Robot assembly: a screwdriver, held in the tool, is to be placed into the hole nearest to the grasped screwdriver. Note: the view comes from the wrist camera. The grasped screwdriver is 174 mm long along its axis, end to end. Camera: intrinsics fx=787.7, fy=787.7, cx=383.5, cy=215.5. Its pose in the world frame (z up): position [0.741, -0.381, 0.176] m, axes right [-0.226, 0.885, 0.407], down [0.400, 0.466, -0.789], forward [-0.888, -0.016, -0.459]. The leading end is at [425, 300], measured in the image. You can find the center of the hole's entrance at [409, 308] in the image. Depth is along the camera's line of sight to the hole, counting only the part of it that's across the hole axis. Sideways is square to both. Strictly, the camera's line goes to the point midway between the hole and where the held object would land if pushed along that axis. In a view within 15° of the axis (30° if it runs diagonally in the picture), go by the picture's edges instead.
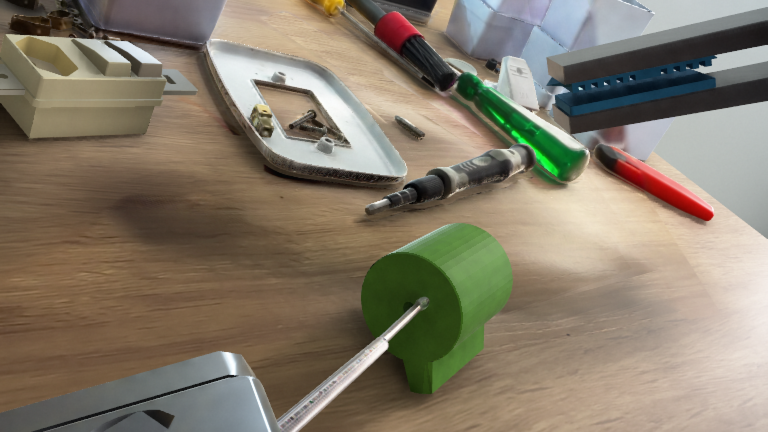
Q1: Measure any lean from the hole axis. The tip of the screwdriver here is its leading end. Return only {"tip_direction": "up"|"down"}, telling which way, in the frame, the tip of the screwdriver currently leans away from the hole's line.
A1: {"tip_direction": "up"}
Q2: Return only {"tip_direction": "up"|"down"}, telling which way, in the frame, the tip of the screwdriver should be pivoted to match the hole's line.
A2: {"tip_direction": "down"}
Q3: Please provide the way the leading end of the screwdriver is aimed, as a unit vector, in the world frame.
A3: [-0.96, 0.26, 0.02]
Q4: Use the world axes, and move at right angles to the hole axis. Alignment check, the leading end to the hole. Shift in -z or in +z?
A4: -z
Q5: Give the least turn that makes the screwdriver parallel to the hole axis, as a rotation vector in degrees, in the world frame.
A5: [0, -1, -4]
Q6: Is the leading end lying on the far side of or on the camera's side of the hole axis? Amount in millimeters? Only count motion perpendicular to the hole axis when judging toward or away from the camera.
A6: 8 mm to the camera's side
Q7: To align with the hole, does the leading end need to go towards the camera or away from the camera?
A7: away
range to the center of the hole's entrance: 27.7 cm
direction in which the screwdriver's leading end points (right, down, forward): [0.46, -0.28, 0.84]
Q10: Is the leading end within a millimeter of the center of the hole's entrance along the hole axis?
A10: yes
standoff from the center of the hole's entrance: 0 mm
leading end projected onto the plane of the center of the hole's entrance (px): [425, 300]
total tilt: 5°
